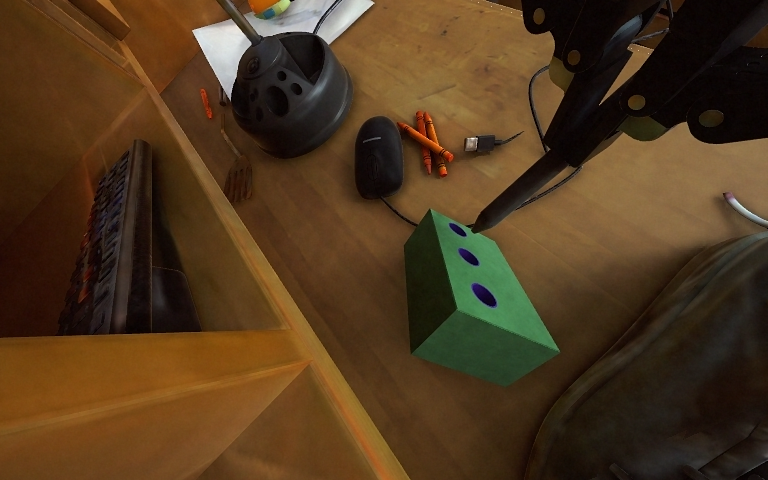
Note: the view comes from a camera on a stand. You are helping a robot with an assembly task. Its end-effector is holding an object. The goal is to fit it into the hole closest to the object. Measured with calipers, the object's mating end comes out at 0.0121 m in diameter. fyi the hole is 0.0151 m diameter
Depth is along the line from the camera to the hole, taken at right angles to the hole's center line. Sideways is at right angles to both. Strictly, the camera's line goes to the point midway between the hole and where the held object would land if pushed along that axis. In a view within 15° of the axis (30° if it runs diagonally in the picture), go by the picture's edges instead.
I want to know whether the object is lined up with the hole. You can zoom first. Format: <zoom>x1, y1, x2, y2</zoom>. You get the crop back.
<zoom>410, 150, 540, 280</zoom>
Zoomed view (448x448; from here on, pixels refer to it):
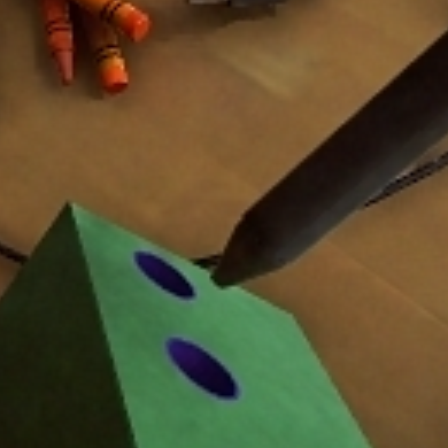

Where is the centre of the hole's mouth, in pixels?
(202, 368)

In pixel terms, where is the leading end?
(215, 284)

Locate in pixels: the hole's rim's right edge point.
(235, 394)

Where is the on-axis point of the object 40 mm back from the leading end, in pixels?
(404, 120)

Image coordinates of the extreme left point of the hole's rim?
(171, 343)

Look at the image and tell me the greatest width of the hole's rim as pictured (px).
82 px

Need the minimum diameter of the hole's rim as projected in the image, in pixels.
30 px

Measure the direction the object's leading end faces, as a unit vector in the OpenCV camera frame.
[-0.57, 0.63, 0.52]

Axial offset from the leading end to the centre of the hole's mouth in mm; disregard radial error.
15.9 mm

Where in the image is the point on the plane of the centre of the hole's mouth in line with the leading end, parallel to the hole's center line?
(161, 346)

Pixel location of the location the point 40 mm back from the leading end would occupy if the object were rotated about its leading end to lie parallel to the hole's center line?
(374, 97)

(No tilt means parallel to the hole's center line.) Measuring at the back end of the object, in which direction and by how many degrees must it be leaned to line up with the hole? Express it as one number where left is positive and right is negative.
+8°

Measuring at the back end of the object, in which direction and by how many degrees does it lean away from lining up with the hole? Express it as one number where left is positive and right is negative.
-8°
